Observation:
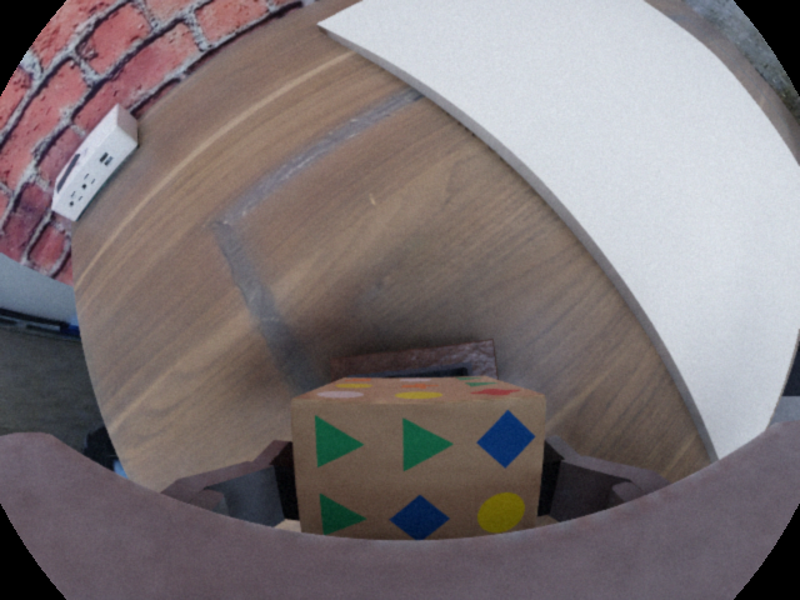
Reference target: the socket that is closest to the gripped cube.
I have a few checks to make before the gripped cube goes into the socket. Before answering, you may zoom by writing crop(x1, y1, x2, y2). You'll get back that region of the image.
crop(290, 300, 580, 590)
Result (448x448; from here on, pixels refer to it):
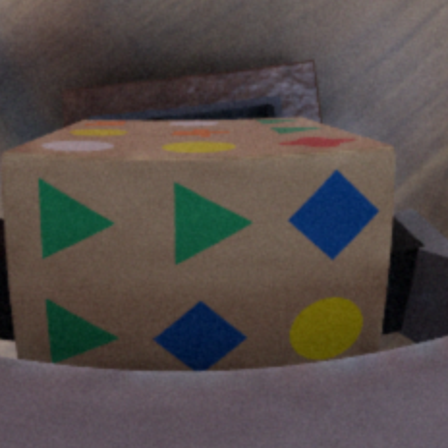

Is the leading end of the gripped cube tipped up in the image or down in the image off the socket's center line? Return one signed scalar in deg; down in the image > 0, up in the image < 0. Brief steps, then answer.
Leading end at [193, 226]
50 mm back along its center line: [199, 325]
If it were straight, that would be at [185, 315]
The difference has a component of 10.5 px down in the image
At about 5.69 px/mm, that's 10.5 / 5.69 = 1.8 mm
Its rear end leans asin(1.8 / 50) = 2° that way, so its leading end points up in the image
Answer: -2

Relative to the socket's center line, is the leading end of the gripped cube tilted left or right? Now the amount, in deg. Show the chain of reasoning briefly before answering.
Leading end at [193, 226]
50 mm back along its center line: [199, 325]
If it were straight, that would be at [185, 315]
The difference has a component of 14.4 px right
At about 6.89 px/mm, that's 14.4 / 6.89 = 2.1 mm
Its rear end leans asin(2.1 / 50) = 2° that way, so its leading end points left
Answer: left, 2 degrees

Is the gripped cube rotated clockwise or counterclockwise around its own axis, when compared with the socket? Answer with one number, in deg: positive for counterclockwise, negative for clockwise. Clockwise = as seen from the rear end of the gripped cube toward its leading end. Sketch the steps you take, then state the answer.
Across its leading end, its midline runs from [84, 224] to [301, 221]
Matched to the socket, that would run from [85, 234] to [301, 211]
So it's rolled about 6° clockwise
Answer: -6
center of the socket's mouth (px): [194, 202]
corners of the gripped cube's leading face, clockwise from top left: [81, 119], [302, 116], [296, 314], [89, 317]
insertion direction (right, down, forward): [0.07, 0.20, 0.98]
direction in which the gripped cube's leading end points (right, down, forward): [0.03, 0.16, 0.99]

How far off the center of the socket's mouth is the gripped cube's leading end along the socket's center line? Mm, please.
Hard to tell from nearly end-on: probably 27 to 43 mm. A look from the side would settle it.
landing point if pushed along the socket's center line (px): [195, 199]
